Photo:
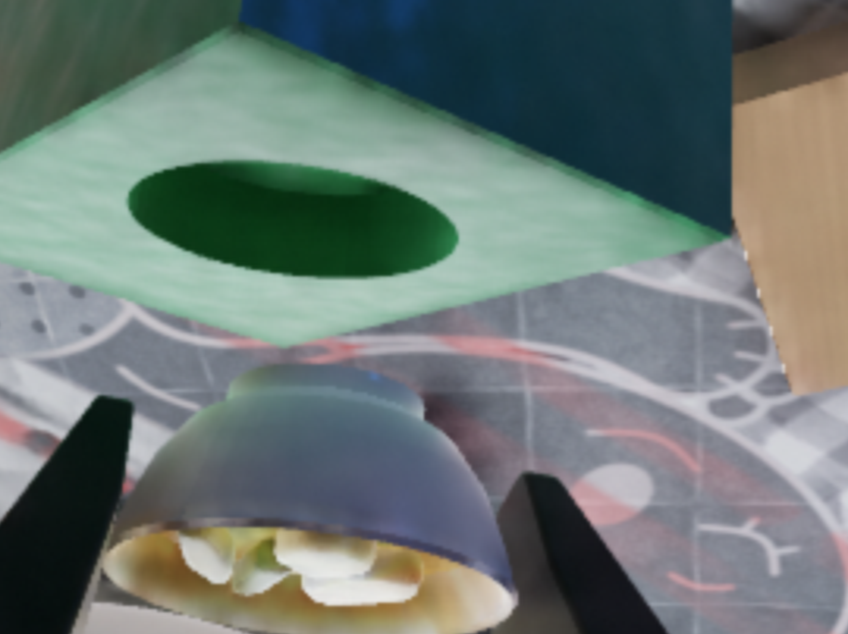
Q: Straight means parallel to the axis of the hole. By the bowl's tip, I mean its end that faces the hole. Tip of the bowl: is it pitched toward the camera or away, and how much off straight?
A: Away, 8°
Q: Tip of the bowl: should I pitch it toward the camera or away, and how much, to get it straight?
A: Toward, 8°
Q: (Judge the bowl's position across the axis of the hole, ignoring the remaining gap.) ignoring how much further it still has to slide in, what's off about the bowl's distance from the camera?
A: it's too close
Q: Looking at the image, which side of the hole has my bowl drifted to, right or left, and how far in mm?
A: Right, 6 mm
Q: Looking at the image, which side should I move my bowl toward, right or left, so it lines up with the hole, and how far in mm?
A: Left, 6 mm
